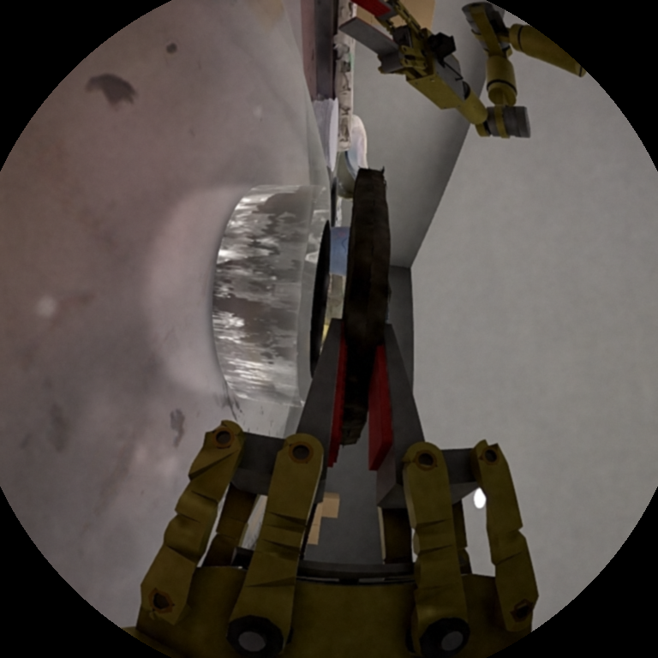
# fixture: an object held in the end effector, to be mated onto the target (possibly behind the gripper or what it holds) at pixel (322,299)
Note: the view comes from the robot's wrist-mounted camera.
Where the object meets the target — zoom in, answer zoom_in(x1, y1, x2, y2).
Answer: zoom_in(150, 160, 510, 520)
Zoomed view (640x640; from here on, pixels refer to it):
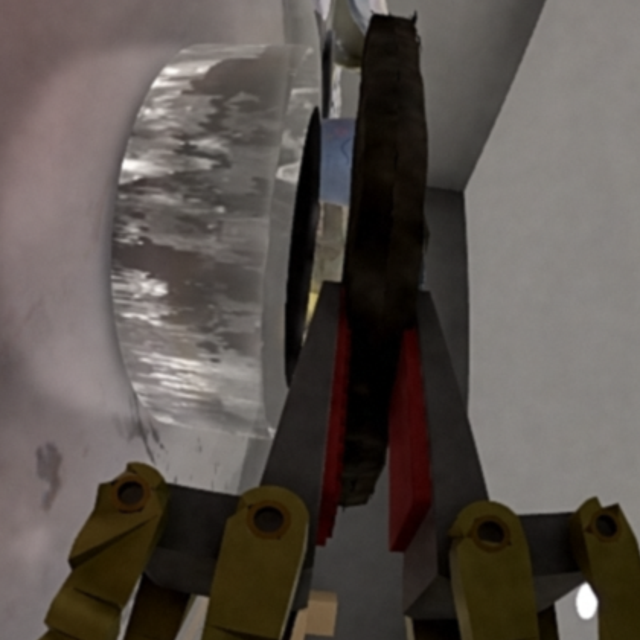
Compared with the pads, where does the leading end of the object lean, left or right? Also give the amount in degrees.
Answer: 90 degrees left
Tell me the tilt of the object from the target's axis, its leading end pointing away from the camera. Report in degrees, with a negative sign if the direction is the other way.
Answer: 0
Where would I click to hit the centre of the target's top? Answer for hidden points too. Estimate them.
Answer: [307, 247]
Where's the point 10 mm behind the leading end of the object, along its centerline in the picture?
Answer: [364, 269]
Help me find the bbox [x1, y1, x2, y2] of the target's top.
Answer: [285, 106, 322, 389]
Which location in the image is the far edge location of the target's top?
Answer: [315, 250]
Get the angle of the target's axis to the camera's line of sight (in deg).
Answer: 86
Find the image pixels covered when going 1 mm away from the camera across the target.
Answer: 0.2
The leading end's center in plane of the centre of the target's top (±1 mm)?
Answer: no
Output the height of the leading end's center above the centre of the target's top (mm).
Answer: 17.4
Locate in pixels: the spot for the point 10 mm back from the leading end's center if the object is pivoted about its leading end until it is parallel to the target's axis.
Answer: [364, 269]
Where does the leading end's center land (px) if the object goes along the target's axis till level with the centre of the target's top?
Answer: [301, 263]
